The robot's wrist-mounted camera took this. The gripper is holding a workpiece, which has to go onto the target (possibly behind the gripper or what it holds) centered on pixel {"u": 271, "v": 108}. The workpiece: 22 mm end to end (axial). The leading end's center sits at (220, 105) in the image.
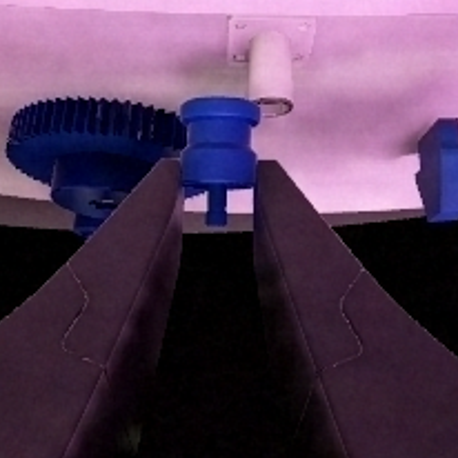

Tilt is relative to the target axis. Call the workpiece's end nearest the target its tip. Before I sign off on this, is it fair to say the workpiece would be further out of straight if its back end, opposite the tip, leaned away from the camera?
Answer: Yes
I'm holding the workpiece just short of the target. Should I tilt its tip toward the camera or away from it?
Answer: Away from the camera.
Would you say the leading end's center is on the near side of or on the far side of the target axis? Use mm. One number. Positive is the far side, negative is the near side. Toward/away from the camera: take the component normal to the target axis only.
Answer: -6.0
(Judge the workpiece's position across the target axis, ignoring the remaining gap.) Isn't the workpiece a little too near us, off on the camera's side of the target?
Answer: Yes
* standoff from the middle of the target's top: 2.1 mm
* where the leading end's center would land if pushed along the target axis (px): (220, 95)
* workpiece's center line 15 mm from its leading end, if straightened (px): (217, 183)
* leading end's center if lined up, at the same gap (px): (271, 118)
